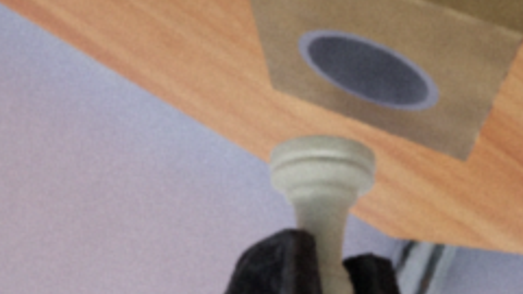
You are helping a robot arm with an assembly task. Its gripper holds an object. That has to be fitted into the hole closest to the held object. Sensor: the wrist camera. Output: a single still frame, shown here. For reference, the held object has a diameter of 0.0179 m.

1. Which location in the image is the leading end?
[323, 155]

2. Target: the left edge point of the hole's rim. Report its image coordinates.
[307, 46]

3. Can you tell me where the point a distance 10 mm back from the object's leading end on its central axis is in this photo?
[321, 211]

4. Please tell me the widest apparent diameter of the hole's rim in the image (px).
129

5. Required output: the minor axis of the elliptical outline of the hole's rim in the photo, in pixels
50

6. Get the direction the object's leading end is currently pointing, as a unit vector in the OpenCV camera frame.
[0.04, -0.94, 0.34]

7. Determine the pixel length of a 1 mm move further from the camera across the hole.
2.3

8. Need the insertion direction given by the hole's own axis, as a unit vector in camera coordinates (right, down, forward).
[0.40, -0.89, 0.21]

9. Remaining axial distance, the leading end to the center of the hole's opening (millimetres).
14.5 mm

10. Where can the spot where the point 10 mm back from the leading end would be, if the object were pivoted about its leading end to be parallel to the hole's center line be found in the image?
[299, 208]

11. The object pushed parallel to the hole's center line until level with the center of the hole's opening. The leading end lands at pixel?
[355, 81]

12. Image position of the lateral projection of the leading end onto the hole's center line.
[333, 149]

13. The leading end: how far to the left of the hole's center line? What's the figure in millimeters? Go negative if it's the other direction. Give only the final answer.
1.2

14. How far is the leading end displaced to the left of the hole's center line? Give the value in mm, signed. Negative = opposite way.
1.2

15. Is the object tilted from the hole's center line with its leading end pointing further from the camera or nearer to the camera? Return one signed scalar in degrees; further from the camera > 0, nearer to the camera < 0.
8.6

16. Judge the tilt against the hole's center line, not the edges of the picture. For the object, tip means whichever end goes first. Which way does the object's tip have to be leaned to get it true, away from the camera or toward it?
Toward

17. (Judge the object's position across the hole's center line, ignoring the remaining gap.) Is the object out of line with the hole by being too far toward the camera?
No

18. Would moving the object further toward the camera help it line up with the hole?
Yes

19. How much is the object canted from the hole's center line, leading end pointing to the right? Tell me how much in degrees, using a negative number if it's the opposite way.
-20.3

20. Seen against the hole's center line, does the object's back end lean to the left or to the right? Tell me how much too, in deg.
20.3 degrees right
